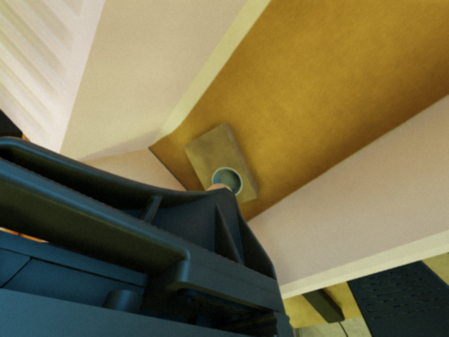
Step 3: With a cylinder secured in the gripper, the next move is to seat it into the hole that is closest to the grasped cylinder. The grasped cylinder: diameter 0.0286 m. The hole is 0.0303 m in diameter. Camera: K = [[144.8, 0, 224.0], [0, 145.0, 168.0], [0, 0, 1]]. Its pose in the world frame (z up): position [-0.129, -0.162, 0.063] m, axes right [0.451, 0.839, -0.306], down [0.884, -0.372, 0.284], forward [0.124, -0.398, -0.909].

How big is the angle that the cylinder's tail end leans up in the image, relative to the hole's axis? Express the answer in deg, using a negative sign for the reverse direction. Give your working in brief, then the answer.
Leading end at (220, 196)
10 mm back along its center line: (217, 201)
If it were straight, that would be at (217, 201)
The difference has a component of 0.2 px up in the image
At about 0.95 px/mm, that's 0.2 / 0.95 = 0.2 mm
Its tail end leans asin(0.2 / 10) = 1° that way, so its leading end points down in the image
So: 1
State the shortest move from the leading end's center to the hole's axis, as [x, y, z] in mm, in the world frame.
[-8.3, 7.9, 0.0]
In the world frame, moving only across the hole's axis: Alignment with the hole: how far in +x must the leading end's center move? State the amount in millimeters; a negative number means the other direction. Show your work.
Move right ≈ 3.0 mm, along [0.47, 0.88, 0.00]
Move down in the image ≈ -11.1 mm, along [0.88, -0.47, 0.00]
x: 3.0 × 0.47 + -11.1 × 0.88 = -8.4 mm
So: -8.4
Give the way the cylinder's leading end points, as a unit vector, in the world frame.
[0.02, -0.01, -1.00]
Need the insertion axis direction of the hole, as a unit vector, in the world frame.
[0.00, 0.00, -1.00]
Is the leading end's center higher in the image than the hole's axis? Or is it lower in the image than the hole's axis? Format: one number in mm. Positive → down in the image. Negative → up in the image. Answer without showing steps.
11.1
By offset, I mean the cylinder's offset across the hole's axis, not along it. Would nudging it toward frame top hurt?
No
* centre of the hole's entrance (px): (226, 182)
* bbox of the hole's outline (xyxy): [213, 168, 241, 195]
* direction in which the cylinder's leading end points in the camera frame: [0.31, -0.27, 0.91]
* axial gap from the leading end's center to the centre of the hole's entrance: 11.0 mm
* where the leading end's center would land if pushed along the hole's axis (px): (223, 191)
